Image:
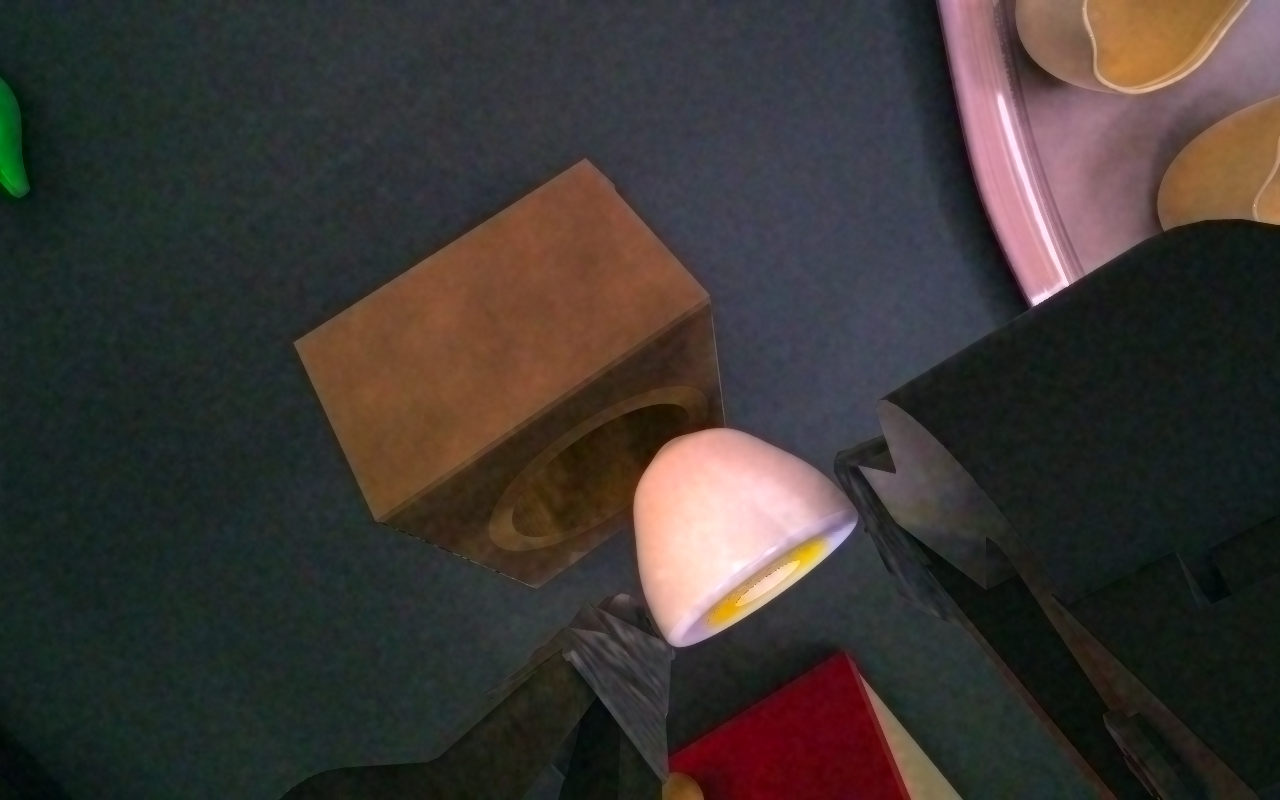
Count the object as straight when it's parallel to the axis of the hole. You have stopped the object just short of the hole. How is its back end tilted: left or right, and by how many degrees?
Left, 2°
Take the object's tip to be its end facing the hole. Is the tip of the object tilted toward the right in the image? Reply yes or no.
yes
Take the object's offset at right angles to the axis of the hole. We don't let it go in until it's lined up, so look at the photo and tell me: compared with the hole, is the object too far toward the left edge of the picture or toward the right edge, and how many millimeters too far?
Toward the right edge, 13.5 mm
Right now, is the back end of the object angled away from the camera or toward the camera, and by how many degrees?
Toward the camera, 2 degrees
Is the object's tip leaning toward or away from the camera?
It's leaning away from the camera.
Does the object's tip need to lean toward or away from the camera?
It needs to lean toward the camera.
